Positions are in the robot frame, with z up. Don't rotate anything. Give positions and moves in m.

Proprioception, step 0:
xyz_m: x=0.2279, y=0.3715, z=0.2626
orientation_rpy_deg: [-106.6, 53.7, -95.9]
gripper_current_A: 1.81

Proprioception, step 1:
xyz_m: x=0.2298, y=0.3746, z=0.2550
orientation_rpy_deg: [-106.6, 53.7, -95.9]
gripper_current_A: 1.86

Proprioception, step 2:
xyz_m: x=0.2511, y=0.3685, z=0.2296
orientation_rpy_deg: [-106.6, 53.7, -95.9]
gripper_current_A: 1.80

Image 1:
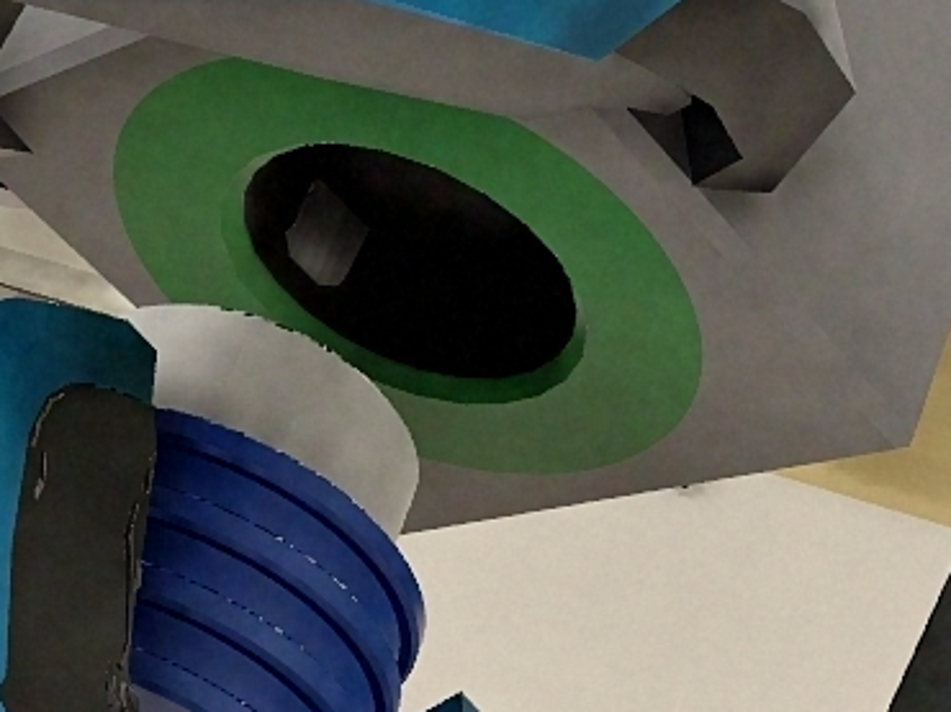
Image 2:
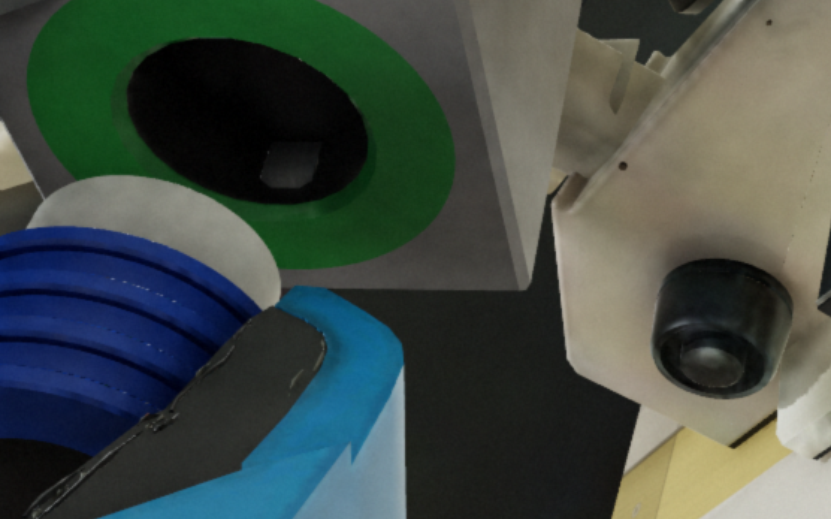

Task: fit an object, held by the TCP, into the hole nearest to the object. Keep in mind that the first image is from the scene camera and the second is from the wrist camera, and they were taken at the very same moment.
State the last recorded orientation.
[-106.6, 53.7, -95.9]
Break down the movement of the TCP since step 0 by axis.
x=0.0232, y=-0.0030, z=-0.0330
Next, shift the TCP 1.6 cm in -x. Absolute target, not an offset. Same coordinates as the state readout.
x=0.2351, y=0.3685, z=0.2296
